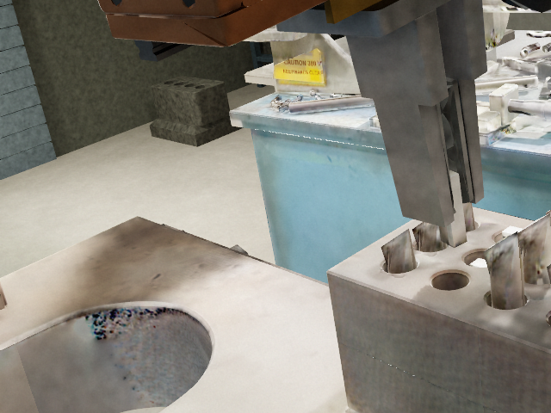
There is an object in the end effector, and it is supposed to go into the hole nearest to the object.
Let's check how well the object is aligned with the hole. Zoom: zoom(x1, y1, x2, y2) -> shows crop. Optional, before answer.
zoom(410, 210, 520, 320)
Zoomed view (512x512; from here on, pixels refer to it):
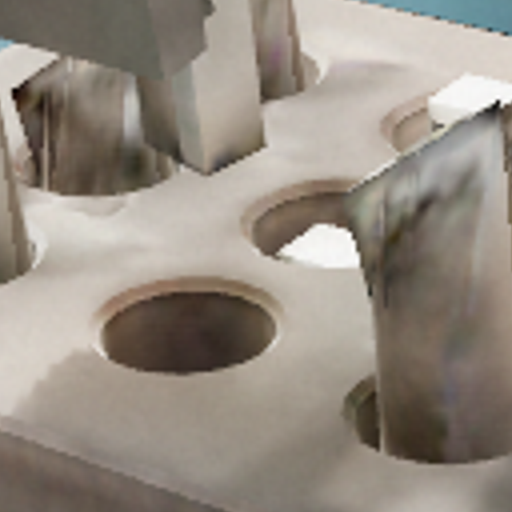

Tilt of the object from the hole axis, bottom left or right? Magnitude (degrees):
Right, 2°

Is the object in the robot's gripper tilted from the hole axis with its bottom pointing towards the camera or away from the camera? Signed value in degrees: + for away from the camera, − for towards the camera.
6

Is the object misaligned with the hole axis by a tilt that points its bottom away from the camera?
Yes

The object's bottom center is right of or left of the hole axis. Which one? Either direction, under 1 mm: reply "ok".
Right

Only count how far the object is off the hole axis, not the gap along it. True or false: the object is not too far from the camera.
False

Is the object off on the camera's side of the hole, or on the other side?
the other side

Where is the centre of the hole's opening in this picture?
(186, 325)

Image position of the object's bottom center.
(201, 148)

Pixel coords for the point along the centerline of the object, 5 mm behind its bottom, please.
(193, 84)

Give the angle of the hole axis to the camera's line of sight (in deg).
61°

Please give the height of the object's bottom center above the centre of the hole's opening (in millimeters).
12.1 mm

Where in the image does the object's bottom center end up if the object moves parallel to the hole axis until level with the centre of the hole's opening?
(215, 308)
